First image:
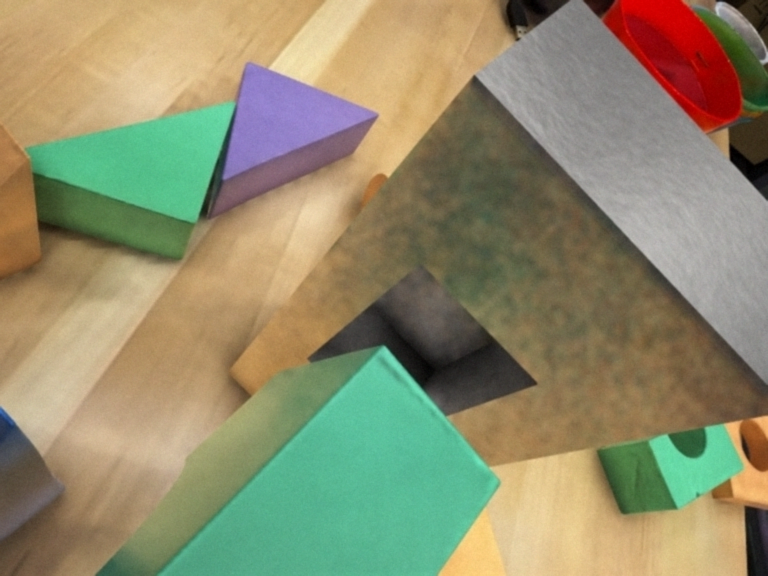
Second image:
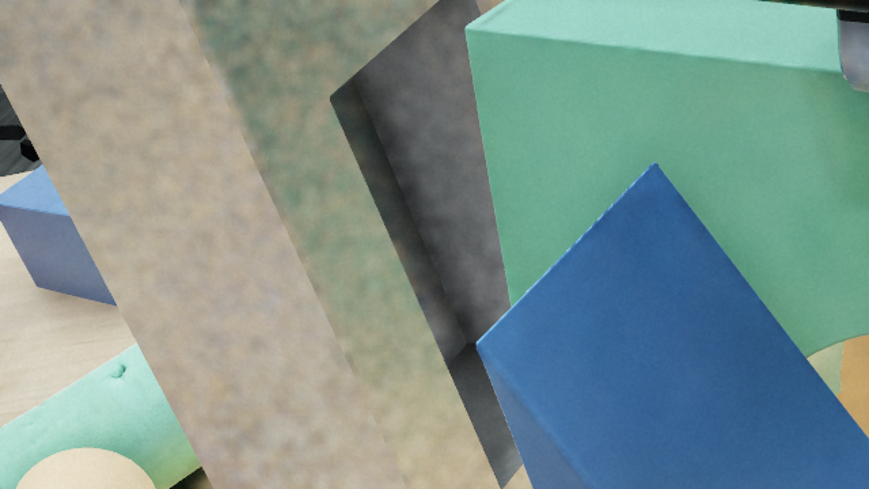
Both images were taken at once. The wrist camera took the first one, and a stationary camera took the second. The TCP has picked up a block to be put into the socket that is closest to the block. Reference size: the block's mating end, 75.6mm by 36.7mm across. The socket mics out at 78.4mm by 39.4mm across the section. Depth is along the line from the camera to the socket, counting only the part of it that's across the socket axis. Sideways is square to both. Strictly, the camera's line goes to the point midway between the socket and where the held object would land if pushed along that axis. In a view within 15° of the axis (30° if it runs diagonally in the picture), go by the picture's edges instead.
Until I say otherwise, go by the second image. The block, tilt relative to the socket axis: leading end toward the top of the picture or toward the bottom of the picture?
Up

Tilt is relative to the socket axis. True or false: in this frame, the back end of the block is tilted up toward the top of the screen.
False

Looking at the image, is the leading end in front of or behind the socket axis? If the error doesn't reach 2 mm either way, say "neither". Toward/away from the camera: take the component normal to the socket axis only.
In front

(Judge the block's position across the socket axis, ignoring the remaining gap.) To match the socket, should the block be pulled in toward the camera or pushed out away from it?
Pushed out

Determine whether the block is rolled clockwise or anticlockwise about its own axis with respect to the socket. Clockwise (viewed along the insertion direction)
Clockwise

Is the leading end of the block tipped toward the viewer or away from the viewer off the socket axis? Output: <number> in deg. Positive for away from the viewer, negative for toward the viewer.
-3

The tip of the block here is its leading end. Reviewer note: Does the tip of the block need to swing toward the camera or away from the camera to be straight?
The tip needs to swing 3° away from the camera.
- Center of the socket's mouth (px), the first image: (399, 368)
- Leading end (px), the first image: (366, 412)
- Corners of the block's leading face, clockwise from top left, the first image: (280, 369), (386, 341), (503, 481), (355, 454)
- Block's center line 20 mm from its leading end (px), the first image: (310, 473)
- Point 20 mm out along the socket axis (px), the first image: (359, 419)
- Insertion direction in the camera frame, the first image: [0.55, -0.59, 0.59]
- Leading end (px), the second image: (564, 201)
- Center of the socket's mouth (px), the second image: (484, 237)
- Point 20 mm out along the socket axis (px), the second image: (579, 239)
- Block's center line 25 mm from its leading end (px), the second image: (701, 227)
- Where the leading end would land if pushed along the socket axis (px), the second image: (462, 200)
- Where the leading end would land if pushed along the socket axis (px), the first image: (410, 357)
